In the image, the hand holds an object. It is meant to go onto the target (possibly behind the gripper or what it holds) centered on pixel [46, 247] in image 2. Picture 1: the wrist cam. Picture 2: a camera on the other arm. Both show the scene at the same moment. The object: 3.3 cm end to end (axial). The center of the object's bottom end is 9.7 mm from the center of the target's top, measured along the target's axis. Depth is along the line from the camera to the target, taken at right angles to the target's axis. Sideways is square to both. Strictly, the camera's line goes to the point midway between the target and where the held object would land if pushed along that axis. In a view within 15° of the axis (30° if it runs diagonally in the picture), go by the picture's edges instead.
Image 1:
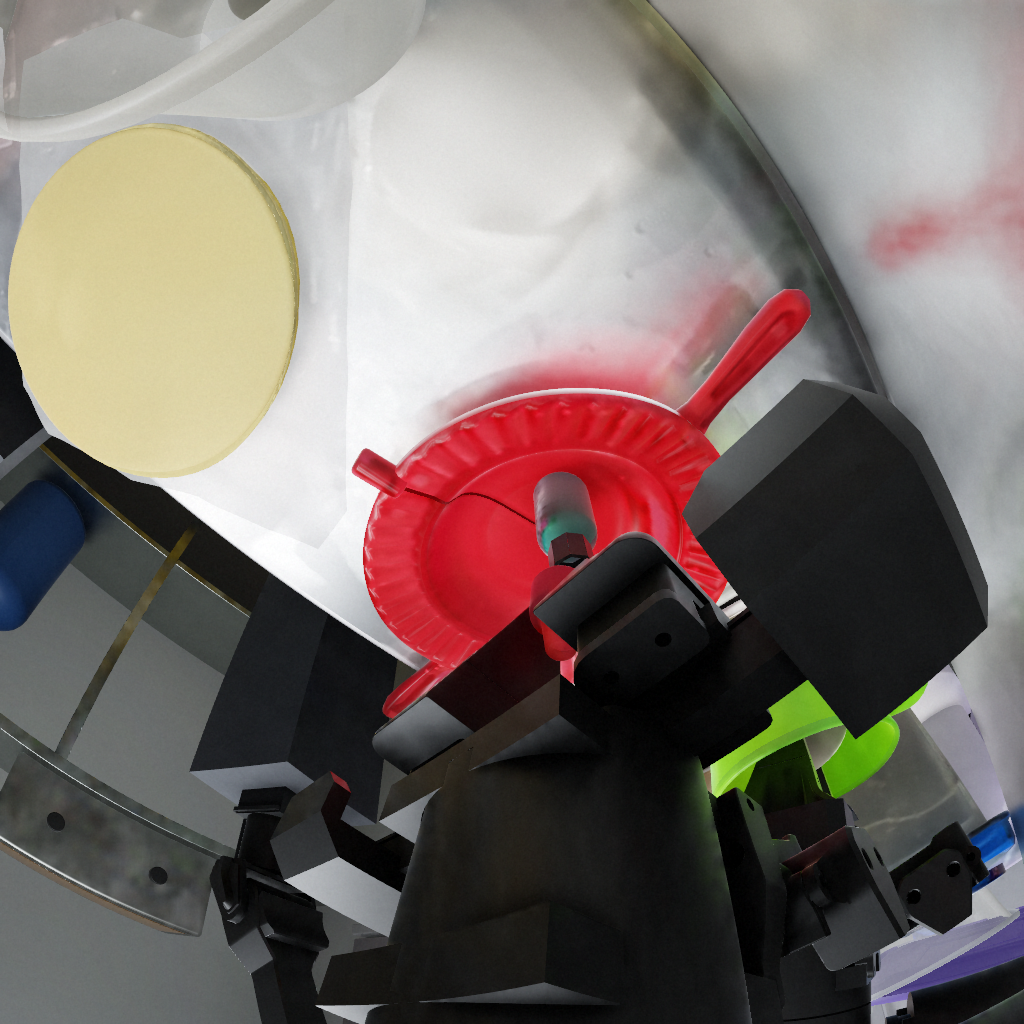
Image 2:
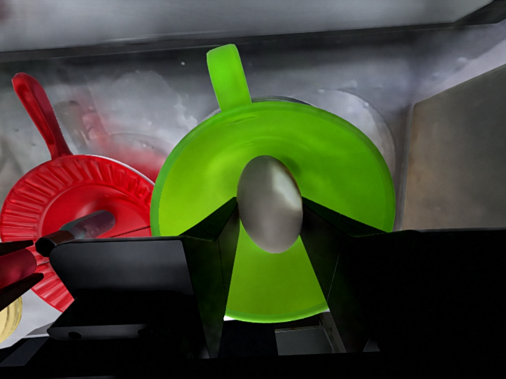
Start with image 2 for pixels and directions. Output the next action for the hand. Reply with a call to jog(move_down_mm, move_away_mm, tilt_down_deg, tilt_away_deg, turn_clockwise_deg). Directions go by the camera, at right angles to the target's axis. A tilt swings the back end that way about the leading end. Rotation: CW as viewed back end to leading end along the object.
jog(-2.4, -5.1, 7, -10, 0)
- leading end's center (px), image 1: (561, 589)
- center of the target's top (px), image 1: (573, 571)
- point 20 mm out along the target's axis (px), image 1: (581, 610)
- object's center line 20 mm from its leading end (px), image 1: (563, 623)
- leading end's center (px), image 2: (26, 260)
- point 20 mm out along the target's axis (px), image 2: (9, 264)
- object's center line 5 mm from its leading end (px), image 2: (15, 264)
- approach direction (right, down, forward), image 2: [-0.02, -0.19, 0.98]
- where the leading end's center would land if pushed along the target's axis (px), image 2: (42, 253)
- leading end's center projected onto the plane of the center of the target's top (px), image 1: (558, 571)
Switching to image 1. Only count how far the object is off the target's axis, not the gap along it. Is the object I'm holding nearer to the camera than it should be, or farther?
It's nearer than it should be.
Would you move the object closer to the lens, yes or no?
No
